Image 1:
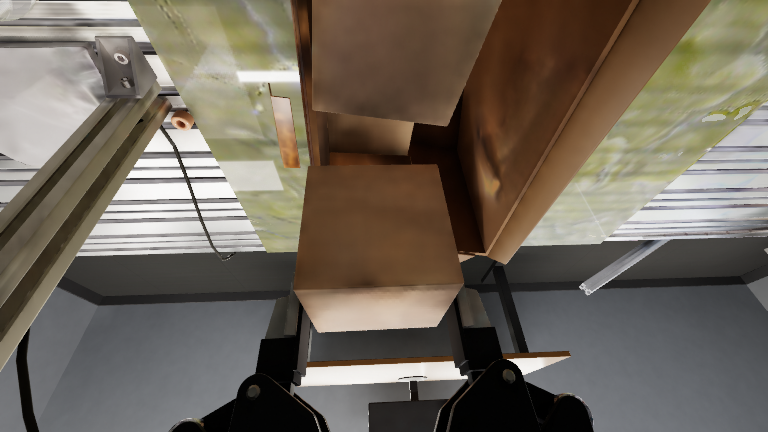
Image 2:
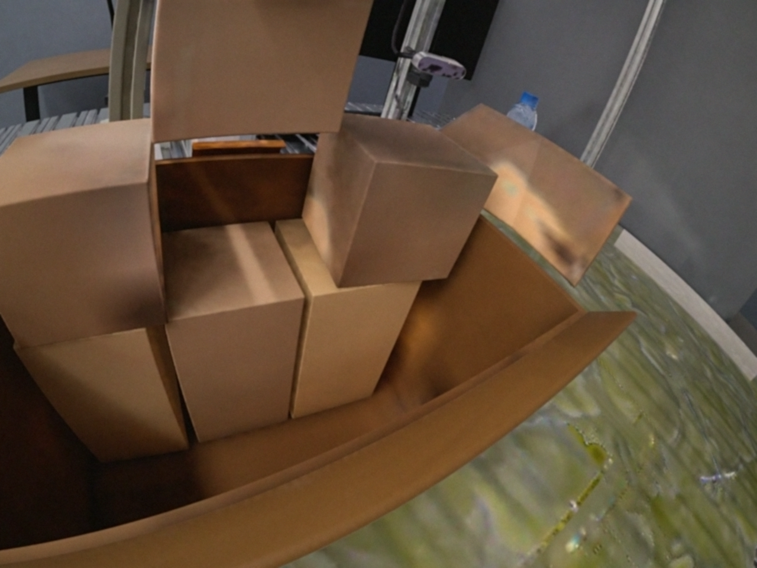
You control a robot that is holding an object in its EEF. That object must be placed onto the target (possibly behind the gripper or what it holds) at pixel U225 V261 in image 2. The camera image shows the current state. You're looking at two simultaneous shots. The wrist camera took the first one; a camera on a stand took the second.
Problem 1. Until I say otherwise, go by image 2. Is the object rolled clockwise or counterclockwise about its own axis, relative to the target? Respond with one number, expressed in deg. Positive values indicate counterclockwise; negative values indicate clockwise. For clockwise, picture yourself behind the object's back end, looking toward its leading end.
3.1

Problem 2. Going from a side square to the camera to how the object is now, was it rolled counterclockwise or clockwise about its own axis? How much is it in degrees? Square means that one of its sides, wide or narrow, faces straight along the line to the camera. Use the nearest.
counterclockwise, 12.8°

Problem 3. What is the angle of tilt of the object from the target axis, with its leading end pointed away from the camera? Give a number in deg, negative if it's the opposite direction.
1.0

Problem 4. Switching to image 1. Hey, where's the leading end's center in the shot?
(373, 202)

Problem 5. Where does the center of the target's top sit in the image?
(371, 121)

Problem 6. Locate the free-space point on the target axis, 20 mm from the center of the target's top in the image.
(371, 142)

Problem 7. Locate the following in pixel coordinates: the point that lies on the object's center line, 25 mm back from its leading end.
(375, 244)

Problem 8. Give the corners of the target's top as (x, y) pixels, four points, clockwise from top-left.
(323, 77), (422, 84), (407, 155), (328, 151)

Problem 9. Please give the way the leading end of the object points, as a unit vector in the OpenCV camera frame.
[-0.06, -0.82, 0.57]

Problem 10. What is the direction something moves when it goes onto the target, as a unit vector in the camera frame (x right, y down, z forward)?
[-0.04, -0.81, 0.59]

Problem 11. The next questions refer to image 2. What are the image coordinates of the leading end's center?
(231, 106)

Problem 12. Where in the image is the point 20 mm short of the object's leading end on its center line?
(238, 48)

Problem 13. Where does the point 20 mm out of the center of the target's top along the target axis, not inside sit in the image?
(225, 221)

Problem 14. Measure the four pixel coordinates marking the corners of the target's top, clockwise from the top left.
(159, 232), (268, 220), (306, 296), (167, 320)

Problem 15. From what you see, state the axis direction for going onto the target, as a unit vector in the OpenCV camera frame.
[-0.25, 0.74, 0.62]

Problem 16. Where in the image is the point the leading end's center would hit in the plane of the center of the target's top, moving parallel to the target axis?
(224, 261)

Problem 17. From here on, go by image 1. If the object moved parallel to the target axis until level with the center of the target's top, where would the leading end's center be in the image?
(371, 121)

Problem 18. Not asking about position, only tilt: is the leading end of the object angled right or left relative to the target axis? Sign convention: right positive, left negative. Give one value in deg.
-0.8
